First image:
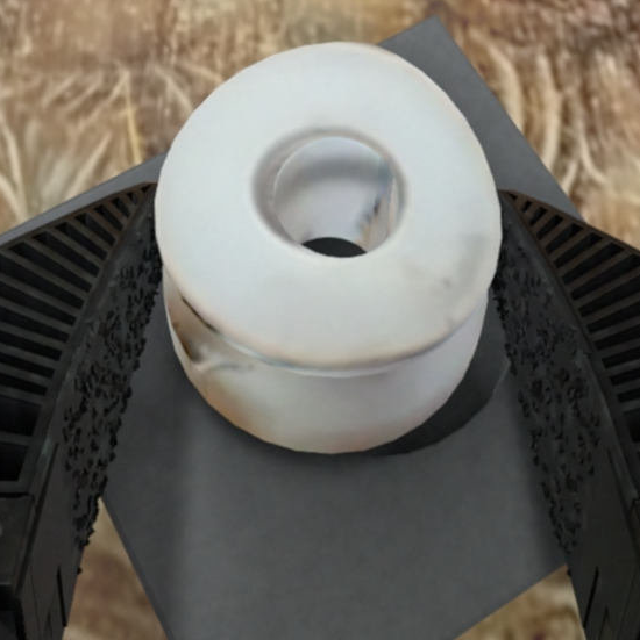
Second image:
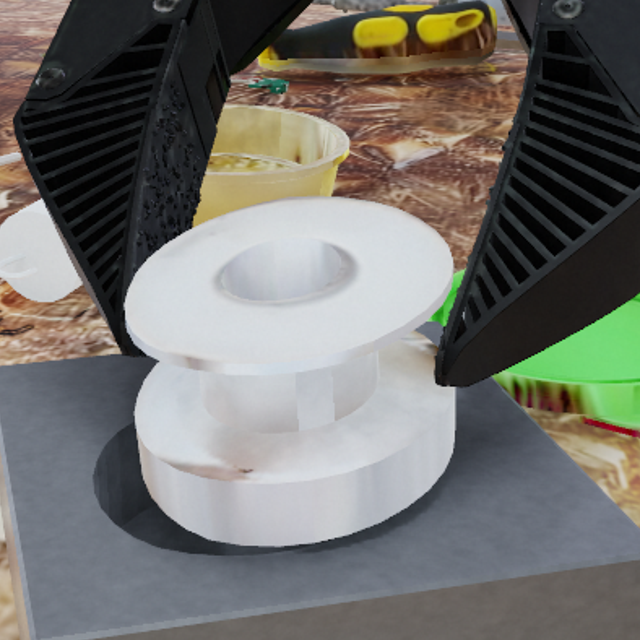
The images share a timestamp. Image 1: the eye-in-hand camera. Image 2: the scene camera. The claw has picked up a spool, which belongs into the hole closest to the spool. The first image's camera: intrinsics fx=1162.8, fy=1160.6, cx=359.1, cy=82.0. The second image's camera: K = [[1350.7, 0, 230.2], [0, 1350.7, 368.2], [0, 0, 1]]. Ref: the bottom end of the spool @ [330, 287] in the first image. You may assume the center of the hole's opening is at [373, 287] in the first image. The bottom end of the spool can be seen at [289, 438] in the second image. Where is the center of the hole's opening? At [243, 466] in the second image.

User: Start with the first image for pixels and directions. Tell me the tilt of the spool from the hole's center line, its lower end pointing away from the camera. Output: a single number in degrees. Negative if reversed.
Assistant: -8.9
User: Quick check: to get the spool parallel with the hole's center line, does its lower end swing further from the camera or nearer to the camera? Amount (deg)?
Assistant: further, 8.9°
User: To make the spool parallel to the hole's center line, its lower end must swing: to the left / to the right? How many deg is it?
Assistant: right, 0.4°
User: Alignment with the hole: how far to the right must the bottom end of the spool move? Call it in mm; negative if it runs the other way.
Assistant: +7.1
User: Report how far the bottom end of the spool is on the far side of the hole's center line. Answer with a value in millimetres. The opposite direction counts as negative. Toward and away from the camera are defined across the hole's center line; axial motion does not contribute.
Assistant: -2.5
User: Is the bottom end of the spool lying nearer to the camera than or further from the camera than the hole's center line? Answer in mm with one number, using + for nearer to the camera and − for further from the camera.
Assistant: +2.5
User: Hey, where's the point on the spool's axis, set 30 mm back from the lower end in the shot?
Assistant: [338, 192]
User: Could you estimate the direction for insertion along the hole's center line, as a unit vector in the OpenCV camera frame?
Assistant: [-0.04, 0.47, 0.88]
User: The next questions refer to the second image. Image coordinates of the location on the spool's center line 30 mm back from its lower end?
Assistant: [278, 276]
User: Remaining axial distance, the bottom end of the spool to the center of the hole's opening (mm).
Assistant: 5.4 mm
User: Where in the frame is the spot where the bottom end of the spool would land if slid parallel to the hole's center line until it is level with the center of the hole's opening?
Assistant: [289, 467]
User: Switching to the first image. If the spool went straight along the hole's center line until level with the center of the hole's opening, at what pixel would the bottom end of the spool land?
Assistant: [330, 297]
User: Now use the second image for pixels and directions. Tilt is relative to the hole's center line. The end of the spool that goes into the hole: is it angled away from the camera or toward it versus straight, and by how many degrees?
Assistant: Away from the camera, 8.1°
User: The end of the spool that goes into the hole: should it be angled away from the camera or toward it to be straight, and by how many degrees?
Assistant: Toward the camera, 8.1°
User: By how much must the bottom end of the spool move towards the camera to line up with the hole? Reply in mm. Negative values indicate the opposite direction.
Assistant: -0.3
